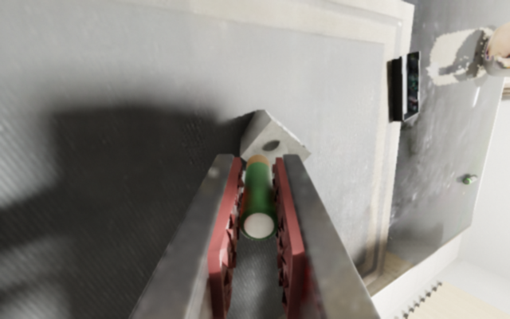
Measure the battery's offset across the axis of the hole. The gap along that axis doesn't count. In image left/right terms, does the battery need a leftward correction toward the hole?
No

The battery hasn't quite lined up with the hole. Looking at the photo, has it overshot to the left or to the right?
It has overshot to the left.

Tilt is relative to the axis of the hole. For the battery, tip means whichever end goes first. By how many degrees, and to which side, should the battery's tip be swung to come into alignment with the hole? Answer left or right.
3 degrees, left

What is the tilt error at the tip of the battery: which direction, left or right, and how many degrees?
Right, 3°
